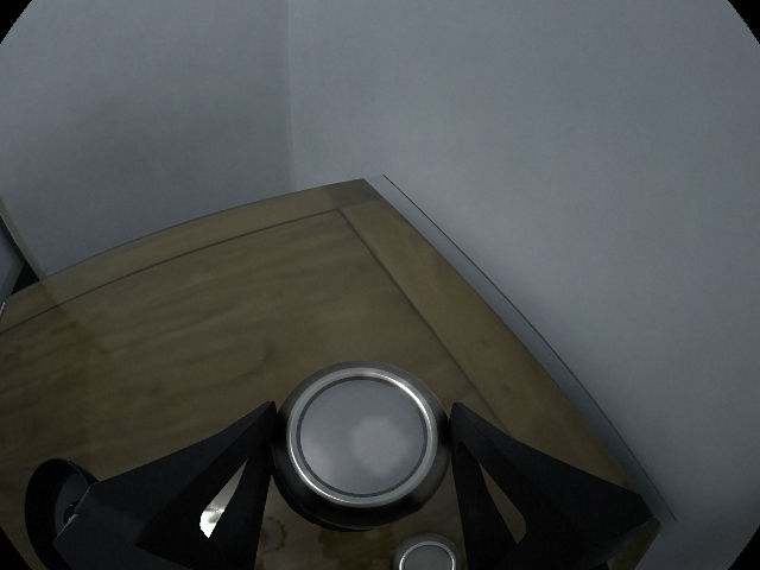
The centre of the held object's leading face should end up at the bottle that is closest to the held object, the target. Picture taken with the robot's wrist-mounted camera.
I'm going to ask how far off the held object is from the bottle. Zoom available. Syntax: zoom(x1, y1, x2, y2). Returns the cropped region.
zoom(180, 280, 470, 570)
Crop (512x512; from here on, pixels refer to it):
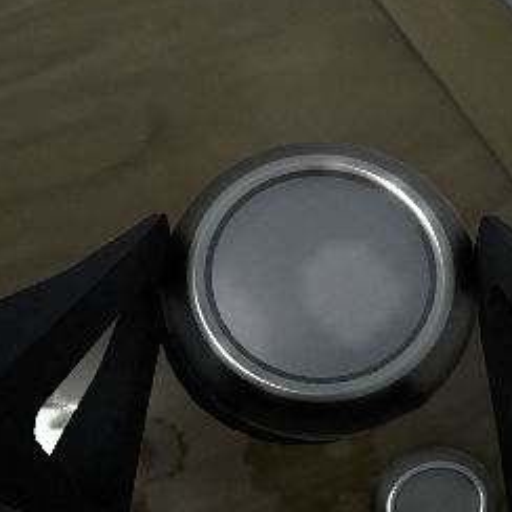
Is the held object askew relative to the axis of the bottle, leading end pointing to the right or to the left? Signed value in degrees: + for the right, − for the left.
1
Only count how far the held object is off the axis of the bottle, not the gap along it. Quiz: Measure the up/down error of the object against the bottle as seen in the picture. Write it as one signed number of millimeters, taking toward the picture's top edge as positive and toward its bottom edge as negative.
+3.8 mm
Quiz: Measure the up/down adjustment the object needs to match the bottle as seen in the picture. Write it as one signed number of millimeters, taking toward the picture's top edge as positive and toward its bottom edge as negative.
-3.8 mm
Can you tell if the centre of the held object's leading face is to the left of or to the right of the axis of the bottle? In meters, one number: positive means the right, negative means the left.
0.0042
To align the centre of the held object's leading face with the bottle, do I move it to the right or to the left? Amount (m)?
0.0042 m left
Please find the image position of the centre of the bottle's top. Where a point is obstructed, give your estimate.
(299, 304)
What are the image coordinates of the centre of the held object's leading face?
(320, 287)
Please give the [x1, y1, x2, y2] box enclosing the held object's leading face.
[166, 153, 475, 440]
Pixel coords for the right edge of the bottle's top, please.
(444, 305)
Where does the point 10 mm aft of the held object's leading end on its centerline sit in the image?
(320, 274)
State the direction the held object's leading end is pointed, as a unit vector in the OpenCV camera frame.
[-0.05, 0.69, 0.72]
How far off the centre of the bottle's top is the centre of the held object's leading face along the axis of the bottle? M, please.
Hard to tell from nearly end-on: probably 0.0000 to 0.0060 m. A side view would settle it.
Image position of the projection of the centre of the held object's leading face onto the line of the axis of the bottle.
(299, 303)
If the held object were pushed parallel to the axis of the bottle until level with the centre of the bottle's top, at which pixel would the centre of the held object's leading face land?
(320, 288)
